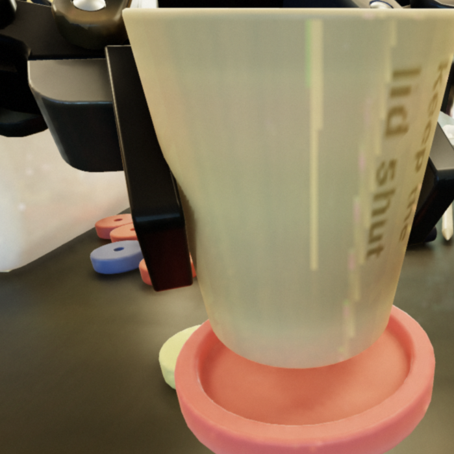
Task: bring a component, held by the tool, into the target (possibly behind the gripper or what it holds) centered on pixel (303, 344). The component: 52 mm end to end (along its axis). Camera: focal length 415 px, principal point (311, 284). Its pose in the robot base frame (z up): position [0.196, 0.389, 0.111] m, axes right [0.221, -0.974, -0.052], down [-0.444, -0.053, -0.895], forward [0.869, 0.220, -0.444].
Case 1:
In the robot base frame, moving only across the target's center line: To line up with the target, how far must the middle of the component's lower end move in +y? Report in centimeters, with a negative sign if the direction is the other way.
-0.10

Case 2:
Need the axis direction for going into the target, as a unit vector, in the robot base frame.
[0.00, 0.00, -1.00]

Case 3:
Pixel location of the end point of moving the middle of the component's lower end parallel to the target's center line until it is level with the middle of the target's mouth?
(302, 337)

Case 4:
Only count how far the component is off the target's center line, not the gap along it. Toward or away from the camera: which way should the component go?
Toward the camera

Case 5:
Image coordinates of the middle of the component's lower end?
(299, 305)

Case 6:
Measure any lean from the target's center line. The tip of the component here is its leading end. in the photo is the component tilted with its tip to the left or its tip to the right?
left

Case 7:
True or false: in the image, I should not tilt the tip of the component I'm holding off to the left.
True

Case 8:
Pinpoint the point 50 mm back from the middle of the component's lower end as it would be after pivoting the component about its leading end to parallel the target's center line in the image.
(279, 29)

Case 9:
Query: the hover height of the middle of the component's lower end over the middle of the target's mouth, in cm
0.80 cm

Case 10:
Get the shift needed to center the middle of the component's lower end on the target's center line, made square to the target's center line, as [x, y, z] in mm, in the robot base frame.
[-2.4, -1.0, 0.0]

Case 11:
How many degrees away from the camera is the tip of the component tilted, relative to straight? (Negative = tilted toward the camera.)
7°

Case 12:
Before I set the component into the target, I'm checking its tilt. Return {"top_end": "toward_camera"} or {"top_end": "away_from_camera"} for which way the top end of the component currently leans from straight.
{"top_end": "toward_camera"}

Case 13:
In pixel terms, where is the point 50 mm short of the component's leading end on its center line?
(295, 27)

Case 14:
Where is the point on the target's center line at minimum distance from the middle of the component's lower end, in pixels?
(301, 311)
